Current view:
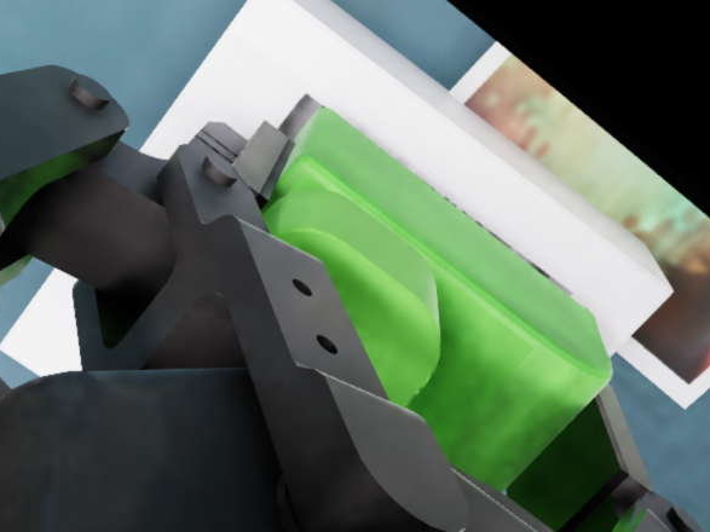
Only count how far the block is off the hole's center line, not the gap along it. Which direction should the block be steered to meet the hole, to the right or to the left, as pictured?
It should be steered to the left.

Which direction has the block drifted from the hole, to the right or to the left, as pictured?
It has drifted to the right.

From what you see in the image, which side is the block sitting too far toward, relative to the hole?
The right

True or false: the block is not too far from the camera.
True

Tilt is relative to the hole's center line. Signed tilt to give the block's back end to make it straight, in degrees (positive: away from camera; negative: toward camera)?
+3°

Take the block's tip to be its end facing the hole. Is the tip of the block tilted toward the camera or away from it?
away

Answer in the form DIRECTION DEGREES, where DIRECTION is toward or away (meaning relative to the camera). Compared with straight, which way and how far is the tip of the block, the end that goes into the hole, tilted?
away 3
